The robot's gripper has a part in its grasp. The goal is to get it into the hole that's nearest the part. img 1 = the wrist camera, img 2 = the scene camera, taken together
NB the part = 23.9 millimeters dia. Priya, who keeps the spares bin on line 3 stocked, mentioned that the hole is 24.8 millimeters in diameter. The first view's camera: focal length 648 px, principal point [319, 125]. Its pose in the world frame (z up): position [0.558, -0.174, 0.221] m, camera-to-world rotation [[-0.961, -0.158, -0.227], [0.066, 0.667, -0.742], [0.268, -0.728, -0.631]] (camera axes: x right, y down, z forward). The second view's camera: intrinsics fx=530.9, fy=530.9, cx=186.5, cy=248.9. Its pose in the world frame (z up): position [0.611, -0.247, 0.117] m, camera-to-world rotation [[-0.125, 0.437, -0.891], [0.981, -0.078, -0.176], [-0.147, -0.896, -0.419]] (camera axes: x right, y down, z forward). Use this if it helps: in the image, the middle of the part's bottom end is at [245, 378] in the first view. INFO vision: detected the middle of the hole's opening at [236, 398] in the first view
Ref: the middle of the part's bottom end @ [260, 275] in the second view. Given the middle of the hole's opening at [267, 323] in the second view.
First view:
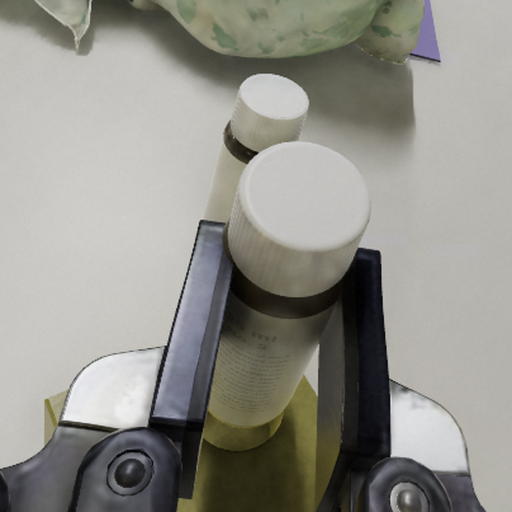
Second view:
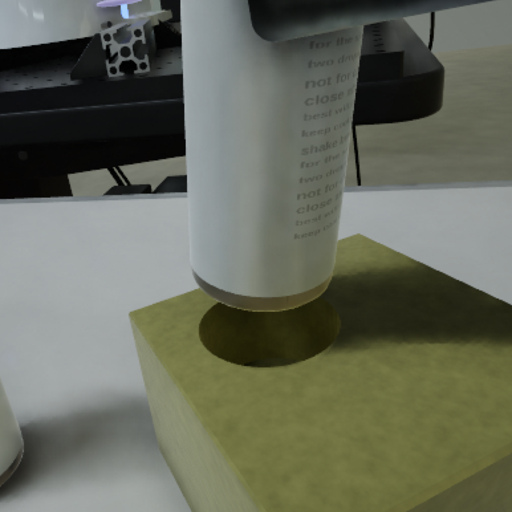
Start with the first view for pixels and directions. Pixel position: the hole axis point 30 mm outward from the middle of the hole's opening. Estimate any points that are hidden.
[261, 335]
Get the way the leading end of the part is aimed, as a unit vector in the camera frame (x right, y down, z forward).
[-0.21, 0.65, 0.73]
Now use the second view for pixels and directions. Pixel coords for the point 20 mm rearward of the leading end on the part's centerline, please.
[264, 164]
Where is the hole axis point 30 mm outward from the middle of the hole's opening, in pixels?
[251, 160]
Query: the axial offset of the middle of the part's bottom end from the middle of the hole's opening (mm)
9.6
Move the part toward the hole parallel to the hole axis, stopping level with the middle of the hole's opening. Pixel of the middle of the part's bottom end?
[265, 322]
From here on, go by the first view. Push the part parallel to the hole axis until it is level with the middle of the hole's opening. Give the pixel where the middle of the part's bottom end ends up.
[237, 397]
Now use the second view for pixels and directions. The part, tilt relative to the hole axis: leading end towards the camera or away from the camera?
Away
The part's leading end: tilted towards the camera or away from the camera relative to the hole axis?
Away
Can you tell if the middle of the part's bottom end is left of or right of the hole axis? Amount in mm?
0.4 mm left
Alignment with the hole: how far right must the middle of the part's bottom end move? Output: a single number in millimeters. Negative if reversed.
0.4
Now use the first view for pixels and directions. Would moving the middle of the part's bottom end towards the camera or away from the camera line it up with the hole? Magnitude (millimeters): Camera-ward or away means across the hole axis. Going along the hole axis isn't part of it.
0.5 mm towards
